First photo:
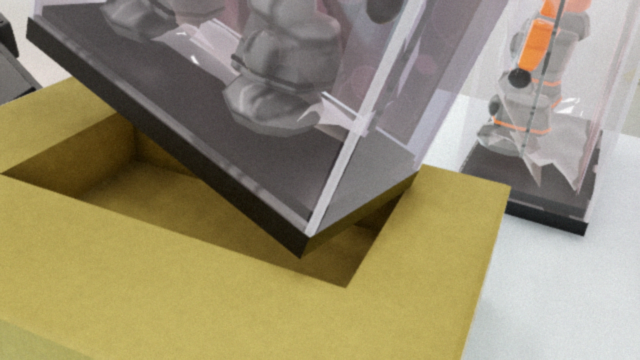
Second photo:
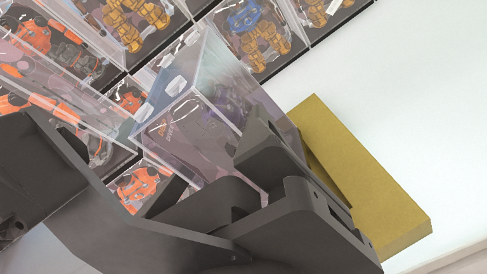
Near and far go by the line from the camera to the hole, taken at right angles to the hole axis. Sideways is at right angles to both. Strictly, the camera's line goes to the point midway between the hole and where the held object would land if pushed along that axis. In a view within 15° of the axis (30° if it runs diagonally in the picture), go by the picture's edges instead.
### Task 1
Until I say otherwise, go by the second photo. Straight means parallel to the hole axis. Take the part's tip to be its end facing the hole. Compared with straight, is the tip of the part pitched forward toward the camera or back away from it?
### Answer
The tip is pitched forward toward the camera.
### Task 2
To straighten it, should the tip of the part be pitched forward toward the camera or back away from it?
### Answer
The tip should be pitched back away from the camera.
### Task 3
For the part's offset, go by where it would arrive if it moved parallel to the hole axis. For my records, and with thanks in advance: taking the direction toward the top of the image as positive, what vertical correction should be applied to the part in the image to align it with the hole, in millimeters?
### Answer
+5.8 mm
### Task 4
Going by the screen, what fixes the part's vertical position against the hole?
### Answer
Bring it higher
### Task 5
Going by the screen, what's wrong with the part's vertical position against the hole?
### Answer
It's low
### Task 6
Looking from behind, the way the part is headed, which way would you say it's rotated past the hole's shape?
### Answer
Clockwise.
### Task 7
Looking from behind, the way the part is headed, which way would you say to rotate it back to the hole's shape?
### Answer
Counterclockwise.
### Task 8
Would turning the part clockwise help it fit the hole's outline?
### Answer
No.
